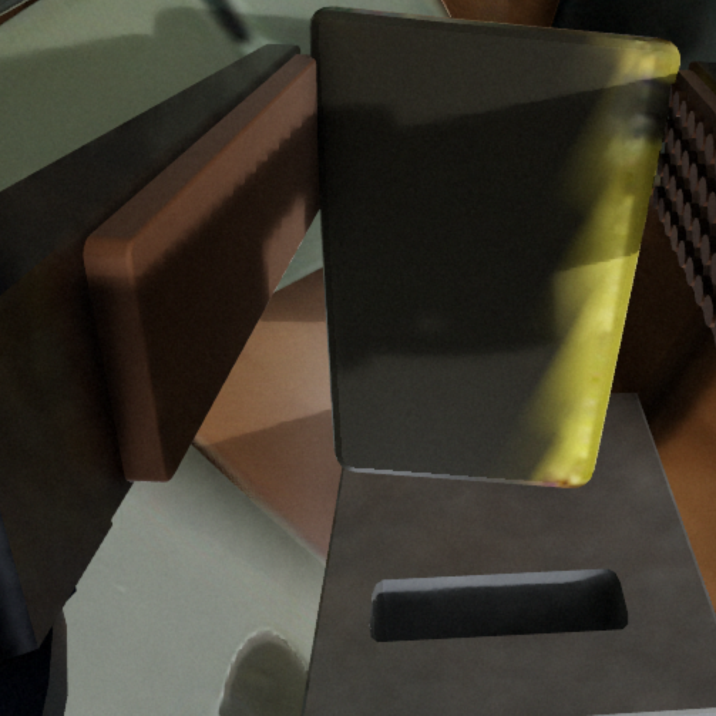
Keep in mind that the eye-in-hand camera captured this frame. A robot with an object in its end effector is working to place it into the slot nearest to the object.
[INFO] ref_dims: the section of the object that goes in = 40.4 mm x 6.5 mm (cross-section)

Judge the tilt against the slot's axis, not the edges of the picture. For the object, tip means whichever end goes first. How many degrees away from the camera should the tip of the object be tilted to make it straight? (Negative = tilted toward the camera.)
10°

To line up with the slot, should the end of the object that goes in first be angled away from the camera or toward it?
away

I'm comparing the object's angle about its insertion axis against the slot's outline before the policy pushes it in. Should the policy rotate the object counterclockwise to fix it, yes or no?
Yes.

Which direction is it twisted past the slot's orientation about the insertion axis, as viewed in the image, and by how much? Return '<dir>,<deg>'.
clockwise,4

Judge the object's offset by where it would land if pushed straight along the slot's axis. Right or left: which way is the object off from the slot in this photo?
It's off to the left.

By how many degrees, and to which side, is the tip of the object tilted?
4° to the left

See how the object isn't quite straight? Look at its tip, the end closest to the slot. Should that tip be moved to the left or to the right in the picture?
Right

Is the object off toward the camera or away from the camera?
toward the camera

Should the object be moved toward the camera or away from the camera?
away from the camera
